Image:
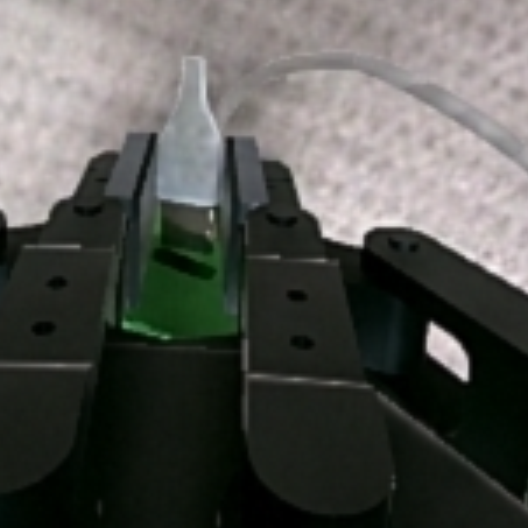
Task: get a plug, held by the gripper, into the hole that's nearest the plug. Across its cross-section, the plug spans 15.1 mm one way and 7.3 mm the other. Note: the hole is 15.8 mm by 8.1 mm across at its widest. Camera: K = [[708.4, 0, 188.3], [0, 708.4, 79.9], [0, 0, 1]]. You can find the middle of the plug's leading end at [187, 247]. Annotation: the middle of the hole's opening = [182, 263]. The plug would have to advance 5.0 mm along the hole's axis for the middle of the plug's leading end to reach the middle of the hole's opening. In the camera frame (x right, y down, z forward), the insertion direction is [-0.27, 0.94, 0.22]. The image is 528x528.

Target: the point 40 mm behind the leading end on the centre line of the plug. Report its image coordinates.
[193, 76]

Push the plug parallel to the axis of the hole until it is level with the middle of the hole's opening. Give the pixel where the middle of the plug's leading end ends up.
[182, 267]

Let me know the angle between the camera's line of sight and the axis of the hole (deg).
64°

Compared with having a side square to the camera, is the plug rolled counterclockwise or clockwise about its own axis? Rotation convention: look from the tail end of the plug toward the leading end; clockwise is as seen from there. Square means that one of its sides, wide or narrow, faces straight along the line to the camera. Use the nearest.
clockwise

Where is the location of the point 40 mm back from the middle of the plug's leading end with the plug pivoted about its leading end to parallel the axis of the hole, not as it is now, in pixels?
[237, 83]

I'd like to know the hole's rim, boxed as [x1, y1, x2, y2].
[149, 247, 215, 280]

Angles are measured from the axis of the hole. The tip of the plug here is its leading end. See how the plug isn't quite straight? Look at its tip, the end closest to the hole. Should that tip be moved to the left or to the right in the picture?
Left

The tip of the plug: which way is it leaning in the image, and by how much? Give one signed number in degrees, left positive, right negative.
-14°

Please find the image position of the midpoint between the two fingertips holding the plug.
[189, 187]

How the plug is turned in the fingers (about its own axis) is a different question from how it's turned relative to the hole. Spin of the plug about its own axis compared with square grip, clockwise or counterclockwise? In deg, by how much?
clockwise, 18°

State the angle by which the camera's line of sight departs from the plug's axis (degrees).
65°

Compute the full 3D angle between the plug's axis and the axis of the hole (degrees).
14°
